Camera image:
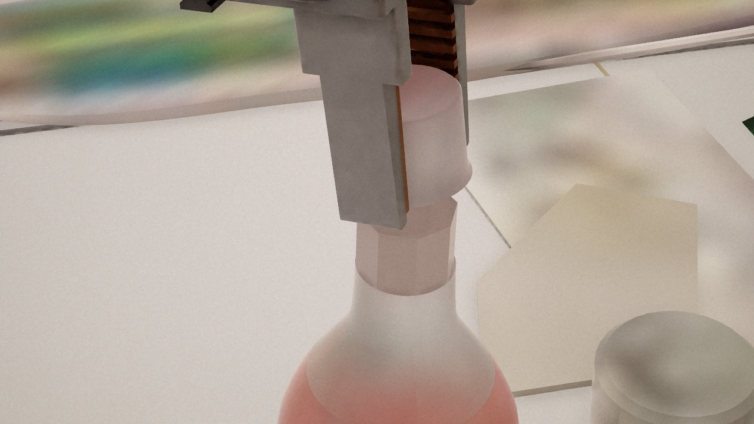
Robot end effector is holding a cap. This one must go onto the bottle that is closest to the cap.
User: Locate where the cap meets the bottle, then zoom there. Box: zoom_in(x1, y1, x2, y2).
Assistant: zoom_in(300, 60, 530, 290)
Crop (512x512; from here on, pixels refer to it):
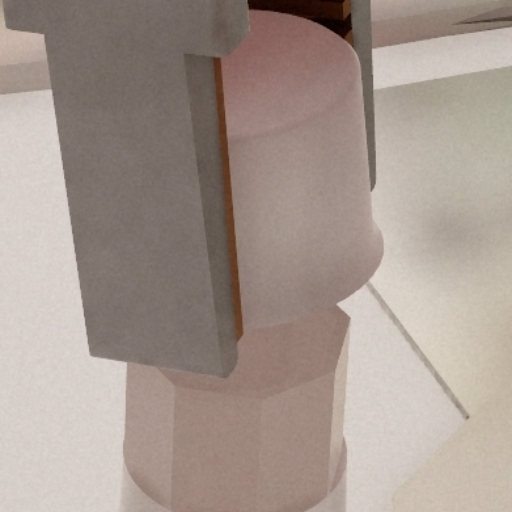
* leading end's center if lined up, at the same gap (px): (243, 268)
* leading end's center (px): (237, 255)
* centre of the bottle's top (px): (240, 328)
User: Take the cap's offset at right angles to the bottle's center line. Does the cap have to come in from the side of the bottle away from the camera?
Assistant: Yes
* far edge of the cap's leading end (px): (243, 184)
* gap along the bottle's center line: 8.2 mm
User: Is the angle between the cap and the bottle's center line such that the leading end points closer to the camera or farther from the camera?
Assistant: closer
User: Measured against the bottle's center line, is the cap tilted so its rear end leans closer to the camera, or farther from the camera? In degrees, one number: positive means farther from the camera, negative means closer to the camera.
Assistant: 8
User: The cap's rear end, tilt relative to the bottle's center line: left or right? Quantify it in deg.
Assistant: left, 7°
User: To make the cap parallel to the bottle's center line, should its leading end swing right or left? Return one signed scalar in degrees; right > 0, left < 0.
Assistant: -7
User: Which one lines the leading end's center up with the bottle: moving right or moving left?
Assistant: right
